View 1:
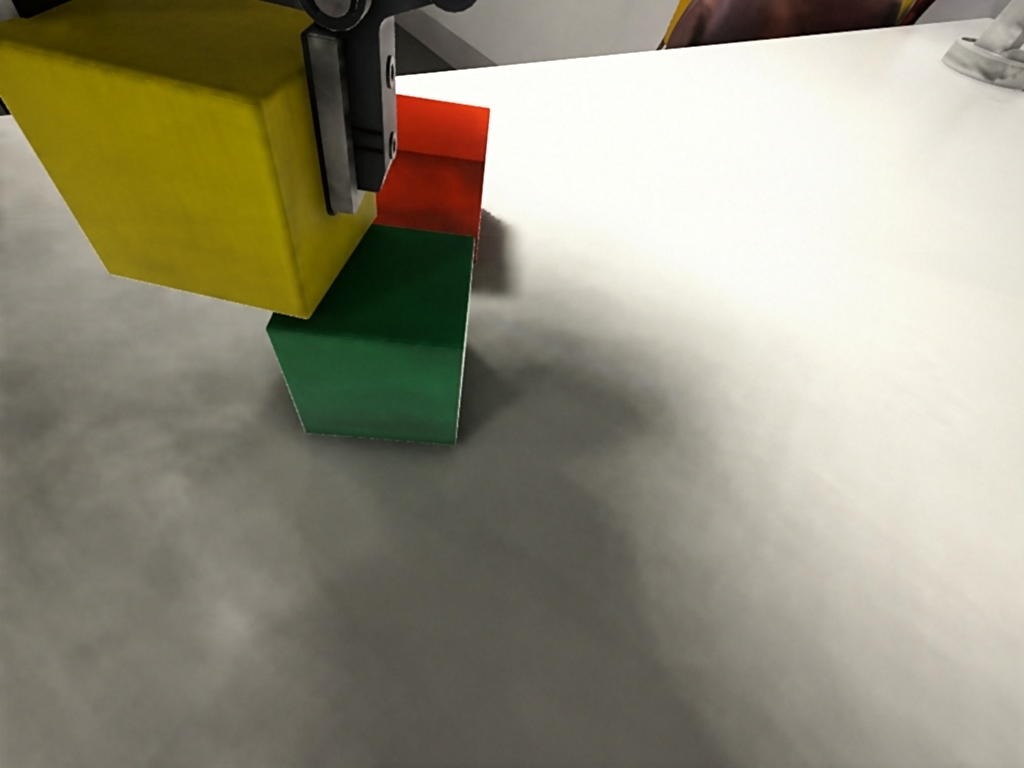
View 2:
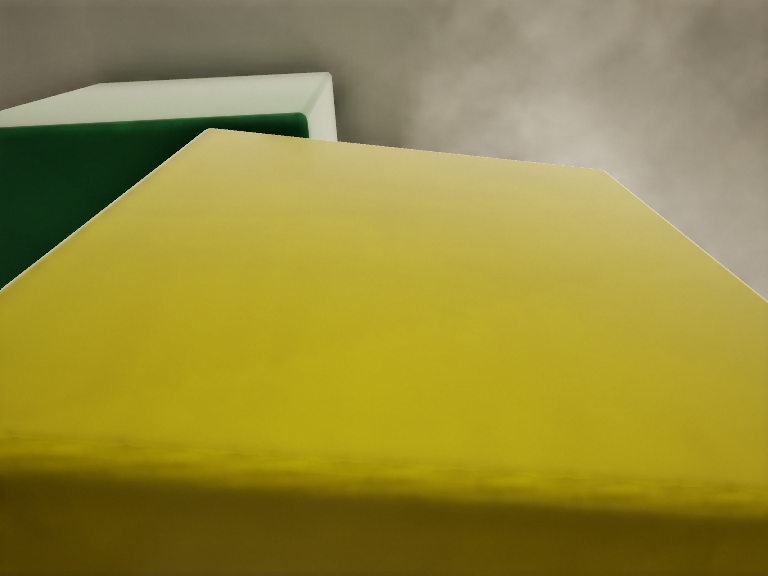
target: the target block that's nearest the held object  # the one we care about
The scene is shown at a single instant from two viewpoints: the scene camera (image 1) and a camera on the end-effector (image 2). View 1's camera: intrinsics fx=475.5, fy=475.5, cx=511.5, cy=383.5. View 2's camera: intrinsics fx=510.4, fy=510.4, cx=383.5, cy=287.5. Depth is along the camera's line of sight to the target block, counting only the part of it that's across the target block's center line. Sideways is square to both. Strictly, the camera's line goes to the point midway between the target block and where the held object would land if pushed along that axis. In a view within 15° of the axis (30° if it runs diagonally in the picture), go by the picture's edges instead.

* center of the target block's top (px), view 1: (383, 275)
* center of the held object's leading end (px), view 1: (259, 242)
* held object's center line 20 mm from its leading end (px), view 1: (239, 171)
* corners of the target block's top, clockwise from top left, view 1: (316, 214), (476, 234), (464, 349), (262, 329)
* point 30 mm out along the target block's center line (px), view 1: (373, 174)
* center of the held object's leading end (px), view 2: (387, 316)
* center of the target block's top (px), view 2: (159, 293)
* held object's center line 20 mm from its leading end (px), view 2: (389, 414)
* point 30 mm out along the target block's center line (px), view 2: (48, 444)
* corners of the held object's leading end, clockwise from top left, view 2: (204, 125), (606, 168), (514, 447), (224, 426)
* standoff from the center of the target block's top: 4 mm
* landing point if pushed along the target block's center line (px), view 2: (387, 302)
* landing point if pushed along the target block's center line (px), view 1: (263, 253)

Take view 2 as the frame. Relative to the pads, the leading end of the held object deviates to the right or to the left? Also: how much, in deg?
0.2° left

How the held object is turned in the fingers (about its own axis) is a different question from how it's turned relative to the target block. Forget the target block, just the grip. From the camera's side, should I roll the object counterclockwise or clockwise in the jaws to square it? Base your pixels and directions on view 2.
counterclockwise

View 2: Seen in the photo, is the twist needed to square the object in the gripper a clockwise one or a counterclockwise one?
It's a counterclockwise twist.

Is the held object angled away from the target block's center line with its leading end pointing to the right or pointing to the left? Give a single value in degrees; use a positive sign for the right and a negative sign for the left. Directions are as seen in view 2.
+0.6

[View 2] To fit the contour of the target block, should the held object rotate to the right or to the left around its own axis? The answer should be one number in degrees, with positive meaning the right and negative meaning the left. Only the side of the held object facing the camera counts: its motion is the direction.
-8.6

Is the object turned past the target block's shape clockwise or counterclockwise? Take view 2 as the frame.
clockwise

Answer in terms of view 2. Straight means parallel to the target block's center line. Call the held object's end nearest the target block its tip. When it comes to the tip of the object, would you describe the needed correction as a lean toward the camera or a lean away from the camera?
Away

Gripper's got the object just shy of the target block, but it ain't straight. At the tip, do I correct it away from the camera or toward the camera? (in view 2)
Away

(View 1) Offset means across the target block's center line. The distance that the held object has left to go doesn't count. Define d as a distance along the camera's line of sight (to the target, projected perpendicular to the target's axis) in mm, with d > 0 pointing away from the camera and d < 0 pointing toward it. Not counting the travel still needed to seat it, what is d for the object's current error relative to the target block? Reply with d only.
16

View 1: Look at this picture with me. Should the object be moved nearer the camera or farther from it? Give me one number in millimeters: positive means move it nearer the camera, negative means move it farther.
+16 mm
